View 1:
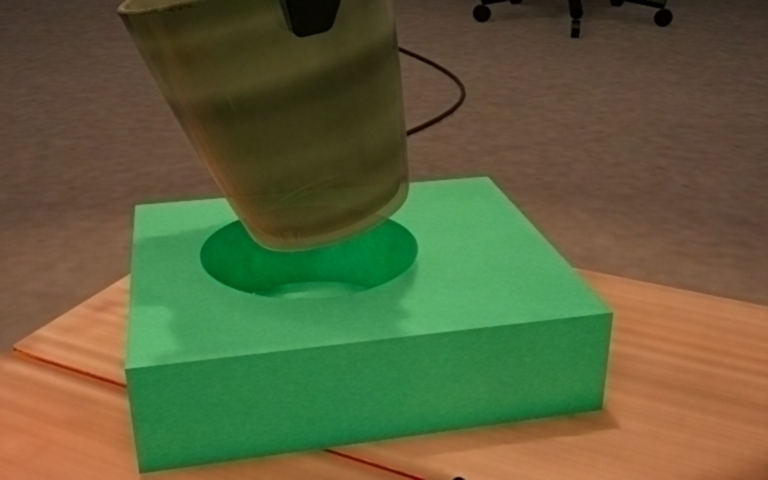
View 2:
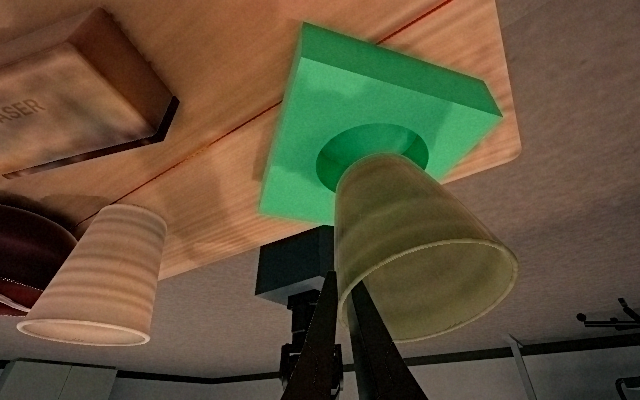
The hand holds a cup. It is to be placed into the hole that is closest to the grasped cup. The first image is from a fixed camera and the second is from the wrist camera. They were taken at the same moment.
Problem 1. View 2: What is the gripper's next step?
Swing the cup's rear end 10° to the left and 12° further from the camera, pivoting on its leading end. Move the cup 1.7 mm to the left and 11.0 mm nearer to the camera. Then push it straight in.
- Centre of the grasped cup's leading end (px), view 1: (331,213)
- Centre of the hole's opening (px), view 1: (309,247)
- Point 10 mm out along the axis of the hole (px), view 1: (308,219)
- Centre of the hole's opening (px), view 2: (371,166)
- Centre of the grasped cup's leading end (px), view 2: (376,186)
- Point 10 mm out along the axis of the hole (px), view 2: (372,178)
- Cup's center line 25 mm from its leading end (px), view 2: (388,213)
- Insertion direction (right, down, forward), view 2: [0.00, -0.82, 0.58]
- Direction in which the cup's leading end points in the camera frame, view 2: [-0.13, -0.65, 0.75]
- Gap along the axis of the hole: 8.1 mm
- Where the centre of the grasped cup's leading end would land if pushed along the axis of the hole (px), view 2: (375,177)
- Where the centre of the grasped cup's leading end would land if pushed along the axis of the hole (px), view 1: (332,236)
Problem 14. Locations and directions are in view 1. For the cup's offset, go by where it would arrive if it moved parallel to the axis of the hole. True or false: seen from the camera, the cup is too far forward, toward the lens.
False
